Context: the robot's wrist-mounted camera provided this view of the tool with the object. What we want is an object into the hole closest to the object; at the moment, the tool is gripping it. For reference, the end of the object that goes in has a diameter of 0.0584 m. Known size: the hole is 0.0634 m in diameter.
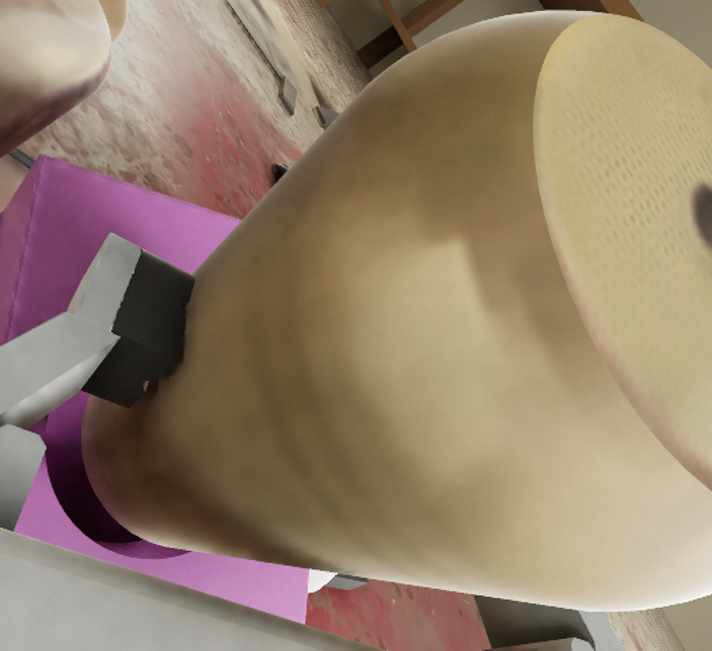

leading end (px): [189, 436]

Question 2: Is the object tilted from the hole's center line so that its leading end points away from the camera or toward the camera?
away

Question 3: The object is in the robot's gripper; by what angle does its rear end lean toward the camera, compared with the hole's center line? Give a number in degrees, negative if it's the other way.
4.0
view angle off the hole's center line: 23.0°

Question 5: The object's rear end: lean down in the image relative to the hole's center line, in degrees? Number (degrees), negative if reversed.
-8.1
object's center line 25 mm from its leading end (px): [229, 422]
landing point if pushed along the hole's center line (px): [178, 436]
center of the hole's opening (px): [166, 437]
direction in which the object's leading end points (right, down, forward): [-0.48, 0.28, 0.83]

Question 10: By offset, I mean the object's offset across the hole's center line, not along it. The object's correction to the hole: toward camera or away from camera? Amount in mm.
Toward camera, 3.4 mm.
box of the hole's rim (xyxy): [44, 322, 266, 559]
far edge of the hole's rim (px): [266, 440]
